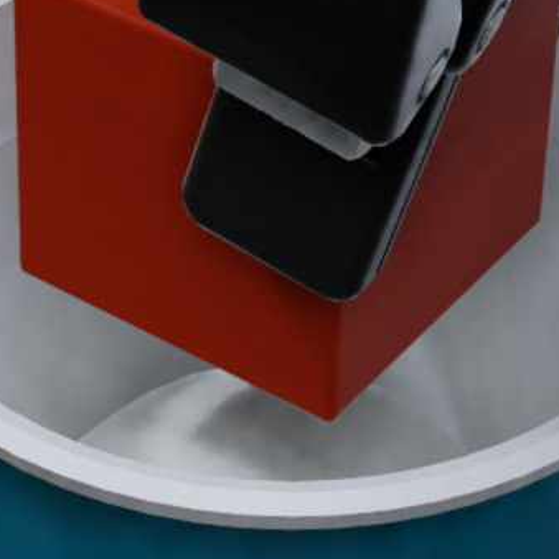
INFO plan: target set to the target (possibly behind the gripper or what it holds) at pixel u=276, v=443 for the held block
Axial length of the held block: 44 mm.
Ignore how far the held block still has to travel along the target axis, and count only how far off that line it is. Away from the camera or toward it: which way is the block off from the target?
away
